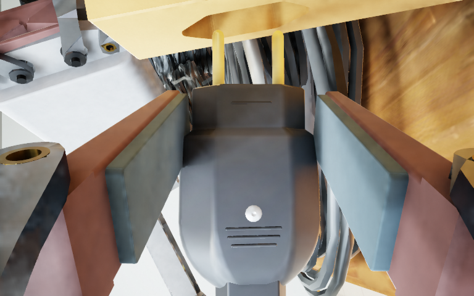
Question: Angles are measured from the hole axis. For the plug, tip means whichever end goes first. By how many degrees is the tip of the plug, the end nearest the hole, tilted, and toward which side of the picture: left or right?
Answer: 9.2° to the right
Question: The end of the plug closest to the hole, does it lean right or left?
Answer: It leans right.
